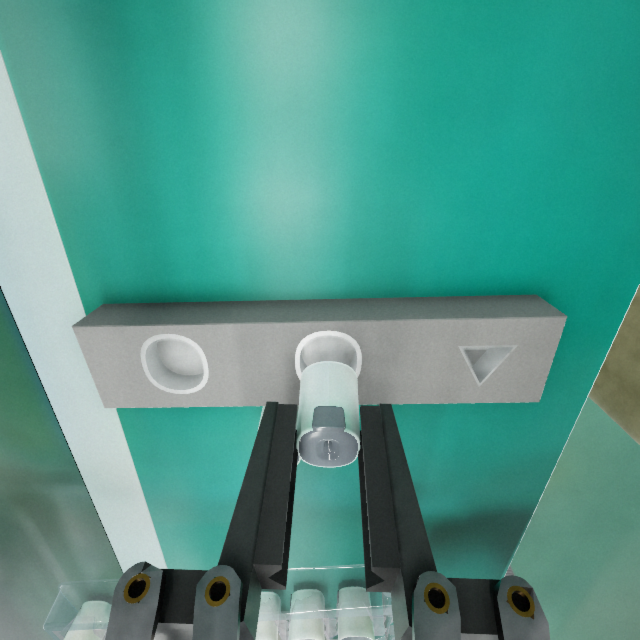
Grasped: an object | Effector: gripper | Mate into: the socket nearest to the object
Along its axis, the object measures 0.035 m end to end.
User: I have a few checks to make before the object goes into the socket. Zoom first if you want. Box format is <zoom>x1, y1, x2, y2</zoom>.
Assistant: <zoom>250, 330, 420, 500</zoom>
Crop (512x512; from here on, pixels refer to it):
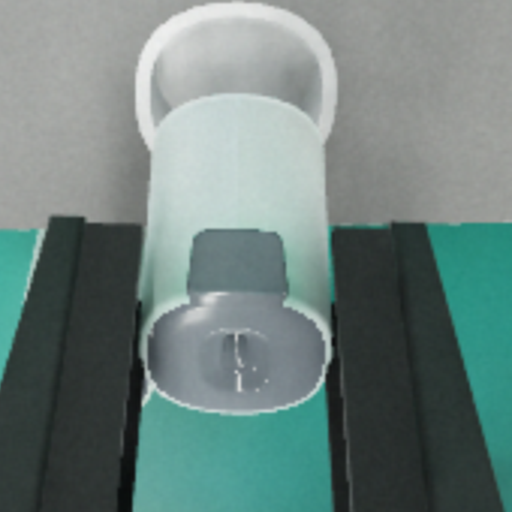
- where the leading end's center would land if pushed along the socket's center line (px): (236, 122)

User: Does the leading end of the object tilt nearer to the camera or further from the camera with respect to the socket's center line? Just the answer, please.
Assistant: nearer

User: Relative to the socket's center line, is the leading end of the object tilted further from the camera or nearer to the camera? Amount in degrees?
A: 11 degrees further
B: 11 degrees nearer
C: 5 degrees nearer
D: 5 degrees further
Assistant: B

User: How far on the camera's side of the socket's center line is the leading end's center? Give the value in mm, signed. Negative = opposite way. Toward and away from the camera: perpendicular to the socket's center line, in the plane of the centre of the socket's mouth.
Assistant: -4.9

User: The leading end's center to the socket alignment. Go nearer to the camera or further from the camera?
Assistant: nearer
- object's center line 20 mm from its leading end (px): (236, 264)
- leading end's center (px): (237, 159)
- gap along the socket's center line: 10.3 mm
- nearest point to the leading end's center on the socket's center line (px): (236, 134)
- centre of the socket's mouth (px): (235, 98)
